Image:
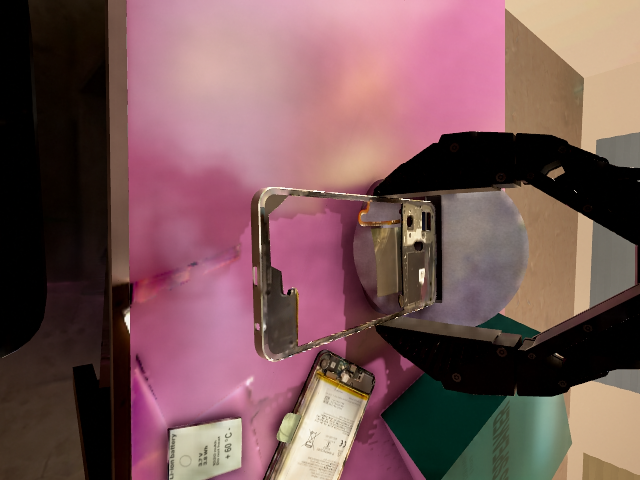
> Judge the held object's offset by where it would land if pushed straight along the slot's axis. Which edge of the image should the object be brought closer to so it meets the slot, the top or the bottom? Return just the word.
top

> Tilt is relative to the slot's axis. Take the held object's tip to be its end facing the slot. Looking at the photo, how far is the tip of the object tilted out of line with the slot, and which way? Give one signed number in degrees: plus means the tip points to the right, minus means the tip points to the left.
20°

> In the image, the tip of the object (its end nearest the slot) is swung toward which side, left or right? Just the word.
right
